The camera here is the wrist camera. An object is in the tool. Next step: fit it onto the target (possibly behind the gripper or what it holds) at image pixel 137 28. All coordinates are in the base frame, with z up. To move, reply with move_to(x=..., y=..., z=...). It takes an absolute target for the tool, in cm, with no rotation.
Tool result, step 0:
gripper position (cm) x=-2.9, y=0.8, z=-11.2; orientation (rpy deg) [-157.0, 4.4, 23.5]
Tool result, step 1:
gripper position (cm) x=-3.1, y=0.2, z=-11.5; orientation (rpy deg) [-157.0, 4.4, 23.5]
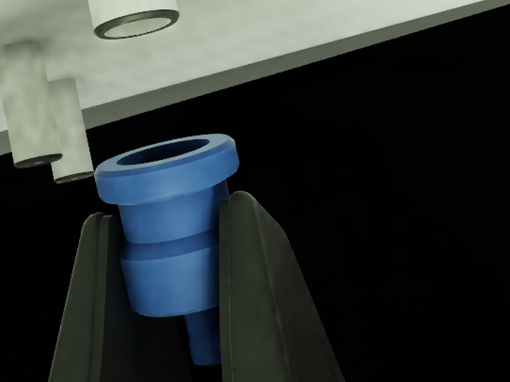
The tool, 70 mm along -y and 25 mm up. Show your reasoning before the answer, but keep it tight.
Now at x=-3.1, y=0.2, z=-11.5
Move by x=0.0, y=-7.0, z=2.5
x: -3.1 + 0.0 = -3.1
y: 0.2 - 7.0 = -6.8
z: -11.5 + 2.5 = -9.0
=> move_to(x=-3.1, y=-6.8, z=-9.0)
